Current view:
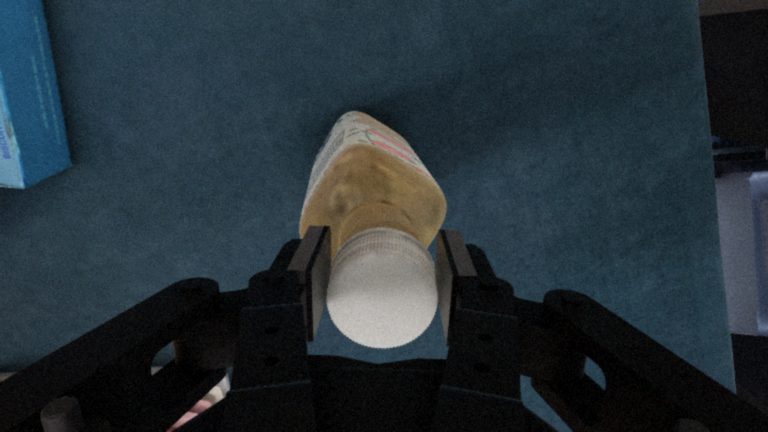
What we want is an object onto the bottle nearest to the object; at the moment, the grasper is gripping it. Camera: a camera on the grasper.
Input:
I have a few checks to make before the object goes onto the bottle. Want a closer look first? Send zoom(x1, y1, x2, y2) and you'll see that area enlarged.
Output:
zoom(280, 160, 470, 350)
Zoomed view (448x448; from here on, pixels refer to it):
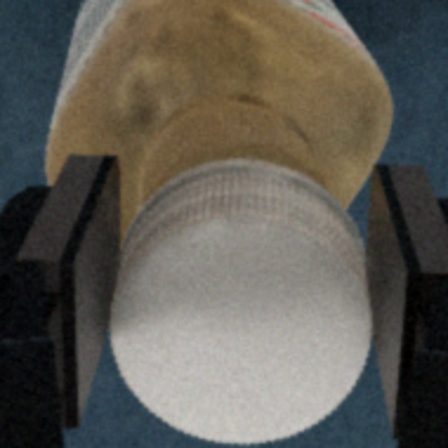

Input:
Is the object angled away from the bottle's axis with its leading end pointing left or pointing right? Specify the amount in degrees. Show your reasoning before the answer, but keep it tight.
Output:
Leading end at (242,274)
10 mm back along its center line: (241,305)
If it were straight, that would be at (248,305)
The difference has a component of 7.0 px left
At about 6.93 px/mm, that's 7.0 / 6.93 = 1.0 mm
Its tail end leans asin(1.0 / 10) = 6° that way, so its leading end points right
Final answer: right, 6°

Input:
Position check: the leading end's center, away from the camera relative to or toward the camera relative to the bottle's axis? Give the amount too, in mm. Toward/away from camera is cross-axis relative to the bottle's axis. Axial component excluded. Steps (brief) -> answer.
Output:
Leading end at (242,274), bottle at (238,235)
Gap along the axis ≈ 7.5 mm
Pushed straight on, it lands at (238,253)
Its miss has a component of 17.6 px away from the camera
Scale that way ≈ 5.7 px/mm
Offset = 17.6 / 5.7 = 3.1 mm
Final answer: away, 3.1 mm

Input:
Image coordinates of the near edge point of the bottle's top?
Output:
(220,140)

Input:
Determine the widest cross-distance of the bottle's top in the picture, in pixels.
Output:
203 px

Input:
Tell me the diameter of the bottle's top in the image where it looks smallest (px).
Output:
182 px

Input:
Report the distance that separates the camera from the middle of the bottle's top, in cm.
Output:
17.2 cm

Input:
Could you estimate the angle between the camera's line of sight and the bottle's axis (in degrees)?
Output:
25°

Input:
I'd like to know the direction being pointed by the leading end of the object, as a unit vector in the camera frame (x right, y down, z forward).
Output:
[0.02, -0.33, 0.95]
